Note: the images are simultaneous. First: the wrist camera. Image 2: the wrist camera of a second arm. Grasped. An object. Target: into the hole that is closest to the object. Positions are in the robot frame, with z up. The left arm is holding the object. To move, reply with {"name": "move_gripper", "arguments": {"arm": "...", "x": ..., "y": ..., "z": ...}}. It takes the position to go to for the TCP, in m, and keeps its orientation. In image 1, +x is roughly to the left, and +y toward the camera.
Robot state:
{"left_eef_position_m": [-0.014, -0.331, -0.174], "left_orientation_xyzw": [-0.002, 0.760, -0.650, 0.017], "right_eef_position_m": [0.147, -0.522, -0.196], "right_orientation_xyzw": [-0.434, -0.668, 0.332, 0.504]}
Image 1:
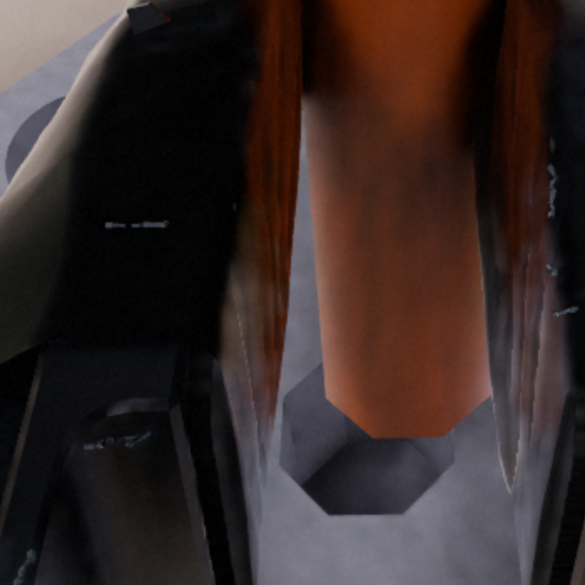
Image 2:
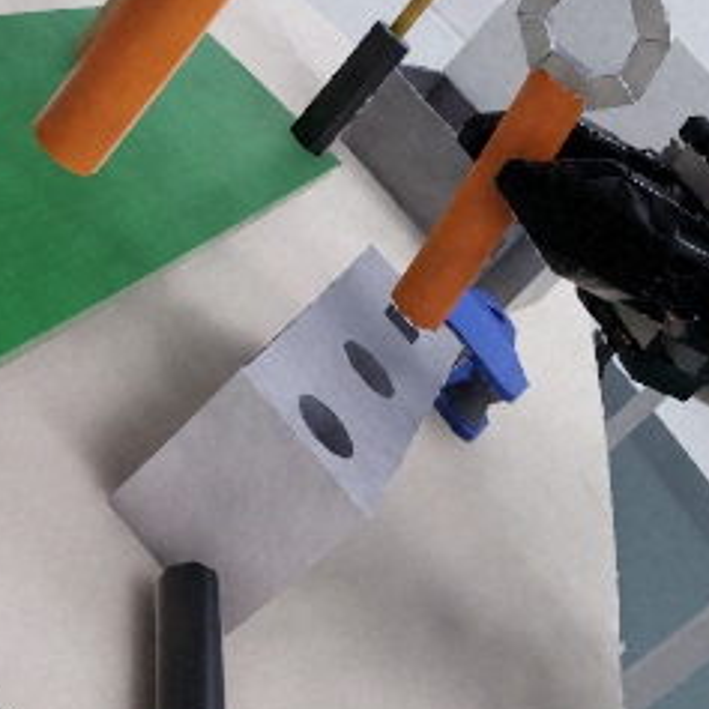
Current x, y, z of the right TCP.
[0.147, -0.522, -0.196]
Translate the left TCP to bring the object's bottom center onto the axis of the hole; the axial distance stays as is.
{"name": "move_gripper", "arguments": {"arm": "left", "x": -0.010, "y": -0.332, "z": -0.174}}
